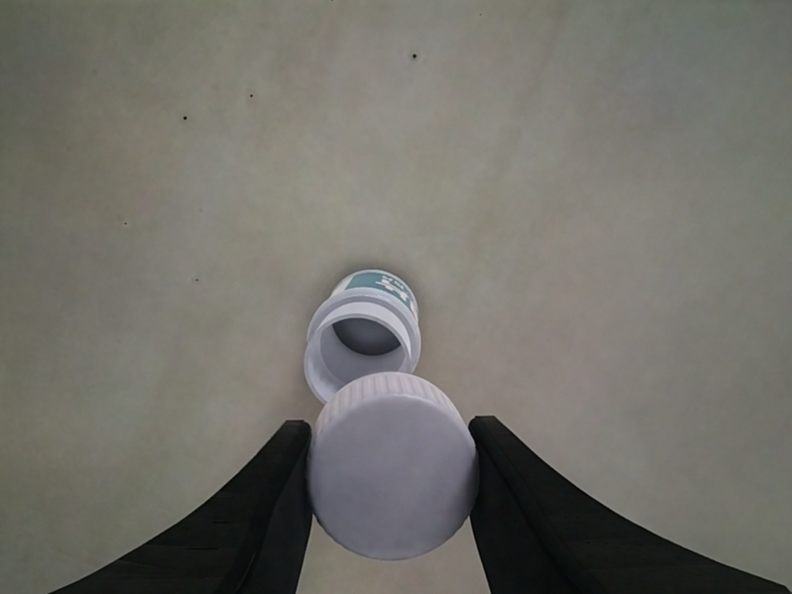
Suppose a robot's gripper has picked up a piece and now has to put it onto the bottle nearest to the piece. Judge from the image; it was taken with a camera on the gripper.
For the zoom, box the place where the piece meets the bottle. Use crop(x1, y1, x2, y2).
crop(200, 234, 560, 594)
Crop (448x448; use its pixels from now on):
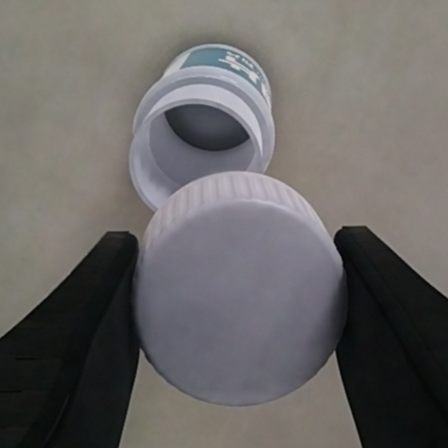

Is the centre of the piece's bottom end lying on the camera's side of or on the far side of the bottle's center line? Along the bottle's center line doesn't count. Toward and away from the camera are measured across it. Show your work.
Leading end at (234, 263), bottle at (195, 163)
Gap along the axis ≈ 30.1 mm
Pushed straight on, it lands at (239, 203)
Its miss has a component of 31.5 px away from the camera
Scale that way ≈ 4.1 px/mm
Offset = 31.5 / 4.1 = 7.7 mm
=> far side

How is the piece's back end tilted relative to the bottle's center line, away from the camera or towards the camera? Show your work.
If it were straight, the piece would be seen about 27° from end-on
It's seen about 21° from end-on
Its back end leans 27 - 21 = 6° towards the camera, so its leading end points away from the camera
=> towards

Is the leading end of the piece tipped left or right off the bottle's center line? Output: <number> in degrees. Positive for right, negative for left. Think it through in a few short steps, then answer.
Leading end at (234, 263)
10 mm back along its center line: (238, 285)
If it were straight, that would be at (232, 290)
The difference has a component of 4.2 px right
At about 5.8 px/mm, that's 4.2 / 5.8 = 0.7 mm
Its back end leans asin(0.7 / 10) = 4° that way, so its leading end points left
=> -4

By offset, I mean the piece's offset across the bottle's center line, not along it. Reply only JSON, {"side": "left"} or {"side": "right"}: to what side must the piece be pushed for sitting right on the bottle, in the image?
{"side": "left"}

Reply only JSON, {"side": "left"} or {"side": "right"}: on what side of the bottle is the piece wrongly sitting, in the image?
{"side": "right"}

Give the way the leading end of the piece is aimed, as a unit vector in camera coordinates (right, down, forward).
[-0.07, -0.08, 0.99]

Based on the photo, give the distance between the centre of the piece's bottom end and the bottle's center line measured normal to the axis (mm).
14.0
